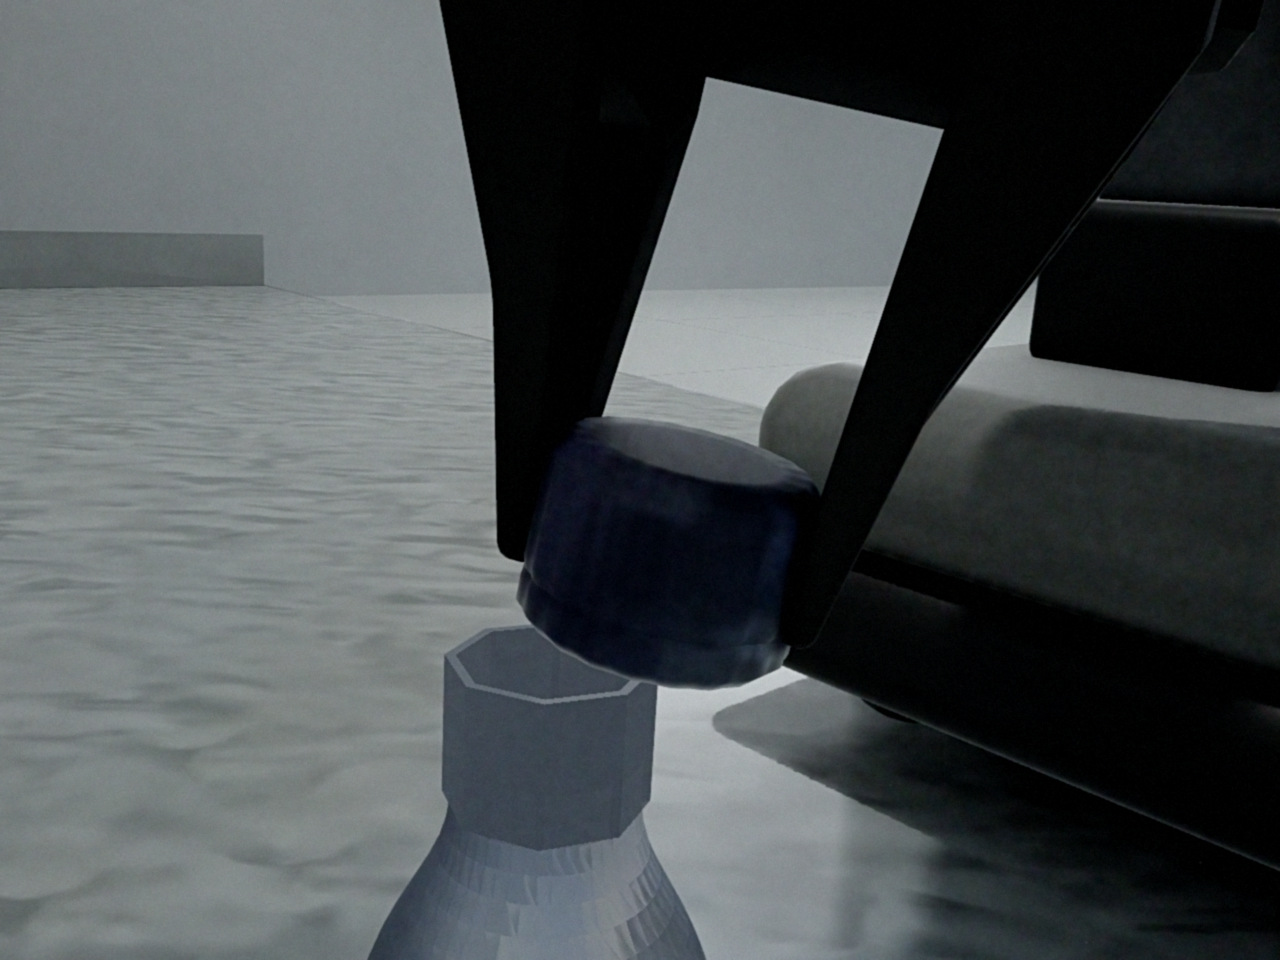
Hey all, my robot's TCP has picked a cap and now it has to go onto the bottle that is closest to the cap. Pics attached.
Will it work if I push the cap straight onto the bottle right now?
Not yet. Tilt the cap's top 9 deg left, pivoting on its lower end. Move the cap 13 mm left and 14 mm farther from the camera. Then guide it straight on.

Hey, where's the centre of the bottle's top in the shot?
[551, 659]

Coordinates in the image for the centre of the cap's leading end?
[649, 633]

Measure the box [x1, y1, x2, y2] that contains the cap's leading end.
[519, 581, 777, 695]

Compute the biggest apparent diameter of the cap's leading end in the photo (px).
266

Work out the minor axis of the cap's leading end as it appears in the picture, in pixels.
98

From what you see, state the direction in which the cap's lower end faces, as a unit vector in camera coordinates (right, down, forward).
[-0.22, 0.94, 0.25]

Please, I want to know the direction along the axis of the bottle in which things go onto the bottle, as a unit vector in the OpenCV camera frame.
[-0.06, 0.97, 0.24]

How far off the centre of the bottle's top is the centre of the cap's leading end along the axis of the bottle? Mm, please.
10 mm

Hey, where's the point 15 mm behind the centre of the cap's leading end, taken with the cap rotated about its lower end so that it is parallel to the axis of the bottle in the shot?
[656, 518]

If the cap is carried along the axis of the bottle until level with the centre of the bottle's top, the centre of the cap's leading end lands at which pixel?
[644, 706]
